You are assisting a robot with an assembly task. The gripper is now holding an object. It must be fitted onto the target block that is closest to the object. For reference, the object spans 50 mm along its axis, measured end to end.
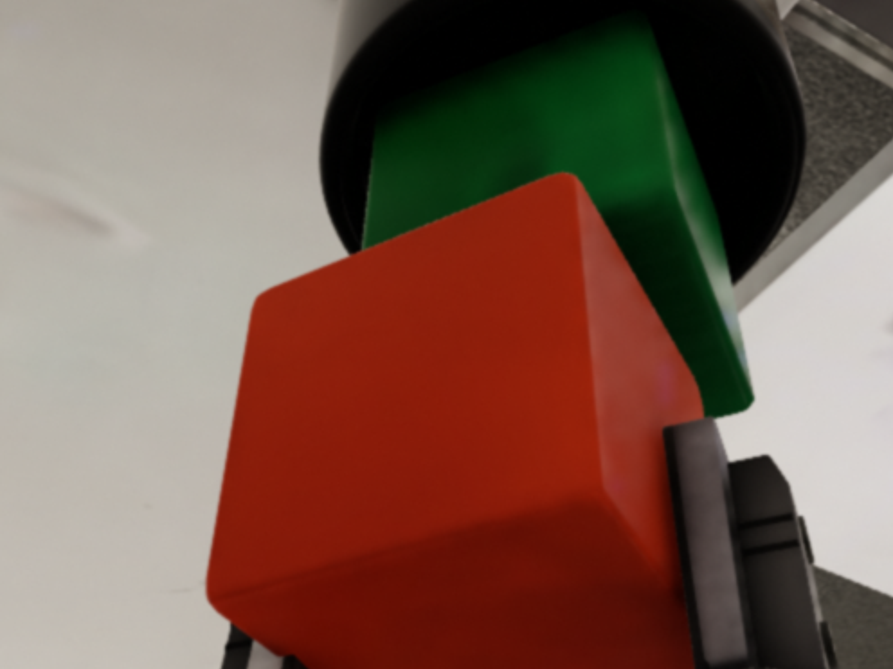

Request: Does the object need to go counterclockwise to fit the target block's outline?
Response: No

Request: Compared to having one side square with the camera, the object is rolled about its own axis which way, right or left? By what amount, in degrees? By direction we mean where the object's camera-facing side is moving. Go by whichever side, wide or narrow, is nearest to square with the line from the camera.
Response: 27° left

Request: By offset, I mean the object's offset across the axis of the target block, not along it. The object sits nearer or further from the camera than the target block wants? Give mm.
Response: Nearer, 10.9 mm.

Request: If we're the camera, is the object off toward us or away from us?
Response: toward us

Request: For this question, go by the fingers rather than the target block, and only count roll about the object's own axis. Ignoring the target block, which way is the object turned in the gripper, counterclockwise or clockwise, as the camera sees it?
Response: It's turned counterclockwise in the gripper.

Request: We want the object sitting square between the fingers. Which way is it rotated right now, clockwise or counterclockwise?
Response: Right now it's rotated counterclockwise, by 7°.

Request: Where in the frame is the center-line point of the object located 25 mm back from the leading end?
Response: (484, 478)

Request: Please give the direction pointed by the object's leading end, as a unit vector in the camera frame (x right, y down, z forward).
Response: [0.04, -0.77, 0.64]

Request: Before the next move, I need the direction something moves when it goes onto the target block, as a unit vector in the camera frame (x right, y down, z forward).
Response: [0.05, -0.74, 0.67]

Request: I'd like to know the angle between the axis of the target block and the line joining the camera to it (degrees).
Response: 46

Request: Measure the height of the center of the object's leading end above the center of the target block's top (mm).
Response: 6.8

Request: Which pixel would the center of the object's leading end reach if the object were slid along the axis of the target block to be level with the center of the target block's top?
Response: (483, 308)

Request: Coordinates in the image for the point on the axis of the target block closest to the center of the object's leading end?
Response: (565, 388)

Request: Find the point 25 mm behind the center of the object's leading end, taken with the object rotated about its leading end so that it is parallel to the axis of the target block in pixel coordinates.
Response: (482, 474)
